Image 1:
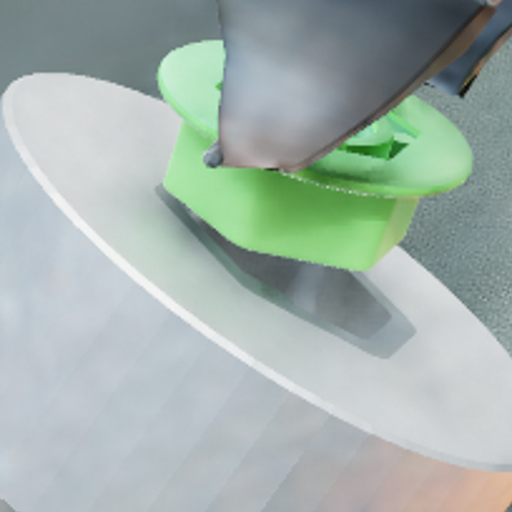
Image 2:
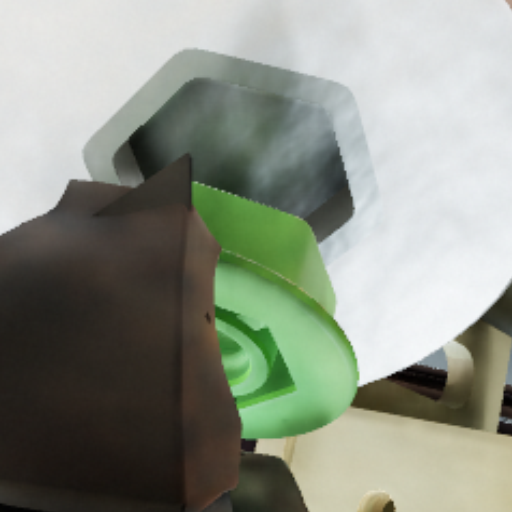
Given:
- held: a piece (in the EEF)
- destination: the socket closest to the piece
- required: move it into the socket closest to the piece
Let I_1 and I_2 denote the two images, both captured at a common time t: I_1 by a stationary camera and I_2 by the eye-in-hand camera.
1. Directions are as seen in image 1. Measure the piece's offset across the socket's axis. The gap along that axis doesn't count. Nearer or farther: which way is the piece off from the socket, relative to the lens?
Nearer
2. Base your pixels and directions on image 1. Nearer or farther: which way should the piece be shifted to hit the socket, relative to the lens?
Farther
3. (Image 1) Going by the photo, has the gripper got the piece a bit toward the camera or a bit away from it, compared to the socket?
A bit toward the camera, 5.4 mm.
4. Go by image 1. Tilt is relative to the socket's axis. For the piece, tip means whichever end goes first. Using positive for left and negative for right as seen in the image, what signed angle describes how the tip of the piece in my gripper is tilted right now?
-15°
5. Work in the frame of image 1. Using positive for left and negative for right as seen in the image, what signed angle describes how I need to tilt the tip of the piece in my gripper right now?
15°
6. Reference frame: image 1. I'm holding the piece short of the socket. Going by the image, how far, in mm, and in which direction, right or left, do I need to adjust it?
3.4 mm, right
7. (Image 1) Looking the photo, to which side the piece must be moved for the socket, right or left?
Right
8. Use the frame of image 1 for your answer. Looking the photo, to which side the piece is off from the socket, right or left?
Left
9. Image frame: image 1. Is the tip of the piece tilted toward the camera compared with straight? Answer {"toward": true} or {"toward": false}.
{"toward": false}
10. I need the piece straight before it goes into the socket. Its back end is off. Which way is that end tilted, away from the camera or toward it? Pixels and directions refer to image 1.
Toward the camera.
